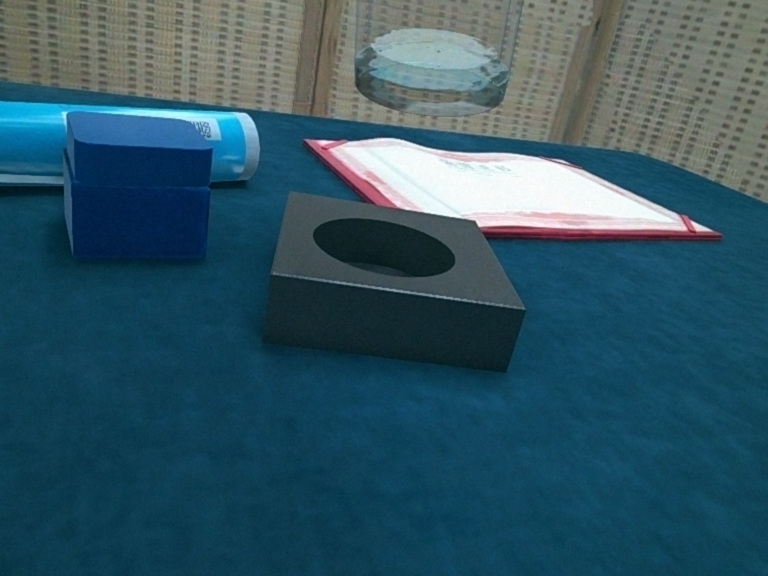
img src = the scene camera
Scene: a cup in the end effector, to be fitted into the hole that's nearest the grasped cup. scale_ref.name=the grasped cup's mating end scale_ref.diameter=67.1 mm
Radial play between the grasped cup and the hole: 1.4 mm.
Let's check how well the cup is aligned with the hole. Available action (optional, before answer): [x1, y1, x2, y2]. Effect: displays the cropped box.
[130, 0, 600, 470]
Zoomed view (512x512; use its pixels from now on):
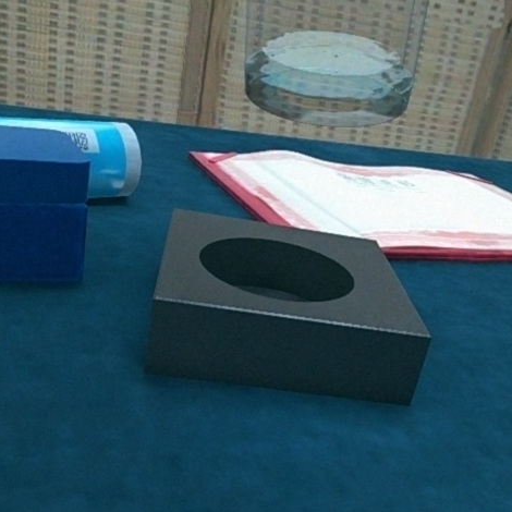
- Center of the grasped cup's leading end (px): (326, 95)
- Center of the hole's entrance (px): (277, 267)
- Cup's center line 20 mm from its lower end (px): (331, 44)
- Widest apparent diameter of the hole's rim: 158 px
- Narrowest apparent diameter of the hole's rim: 57 px
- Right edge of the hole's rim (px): (354, 282)
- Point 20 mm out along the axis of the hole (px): (286, 224)
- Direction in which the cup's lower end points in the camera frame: [-0.07, 0.79, 0.61]
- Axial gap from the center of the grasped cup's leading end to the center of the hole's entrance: 75.1 mm
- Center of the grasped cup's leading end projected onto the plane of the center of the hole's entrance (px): (290, 265)
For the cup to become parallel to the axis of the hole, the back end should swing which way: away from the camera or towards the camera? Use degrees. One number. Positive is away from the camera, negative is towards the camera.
+13
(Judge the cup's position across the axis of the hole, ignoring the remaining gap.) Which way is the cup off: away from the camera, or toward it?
away
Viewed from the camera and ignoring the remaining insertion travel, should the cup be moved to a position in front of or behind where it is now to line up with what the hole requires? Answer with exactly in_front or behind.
in_front
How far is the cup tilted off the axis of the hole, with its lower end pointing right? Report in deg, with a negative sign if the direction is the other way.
+5
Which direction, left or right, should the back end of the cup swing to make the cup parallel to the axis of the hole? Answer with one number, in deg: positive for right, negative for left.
+5
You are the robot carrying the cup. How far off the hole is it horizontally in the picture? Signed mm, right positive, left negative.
+5.4 mm
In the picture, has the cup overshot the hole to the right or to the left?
It has overshot to the right.
